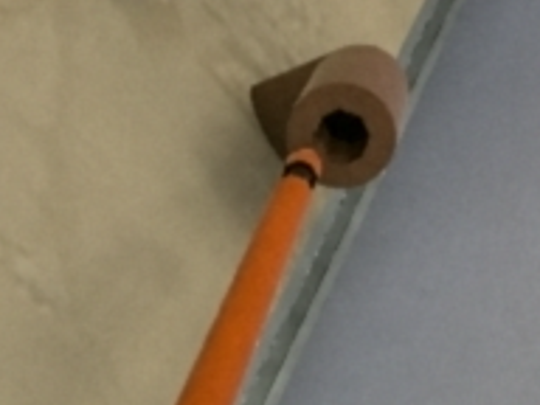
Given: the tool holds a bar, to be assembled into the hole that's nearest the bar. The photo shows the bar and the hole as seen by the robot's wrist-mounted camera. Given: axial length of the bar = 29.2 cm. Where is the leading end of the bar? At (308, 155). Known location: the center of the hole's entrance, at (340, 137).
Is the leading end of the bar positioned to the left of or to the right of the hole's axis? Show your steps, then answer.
Leading end at (308, 155), hole at (340, 137)
Gap along the axis ≈ 10.8 mm
Pushed straight in, it lands at (315, 141)
Its miss has a component of 21.2 px to the left
Scale that way ≈ 3.71 px/mm
Offset = 21.2 / 3.71 = 5.7 mm
So: left
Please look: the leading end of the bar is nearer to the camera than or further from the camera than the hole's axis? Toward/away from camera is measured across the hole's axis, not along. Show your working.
Leading end at (308, 155), hole at (340, 137)
Gap along the axis ≈ 10.8 mm
Pushed straight in, it lands at (315, 141)
Its miss has a component of 13.5 px further from the camera
Scale that way ≈ 3.62 px/mm
Offset = 13.5 / 3.62 = 3.7 mm
So: further
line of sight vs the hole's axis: 21 deg
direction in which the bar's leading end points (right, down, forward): [0.25, -0.57, 0.78]
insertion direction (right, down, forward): [0.26, -0.55, 0.79]
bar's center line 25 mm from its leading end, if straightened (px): (291, 192)
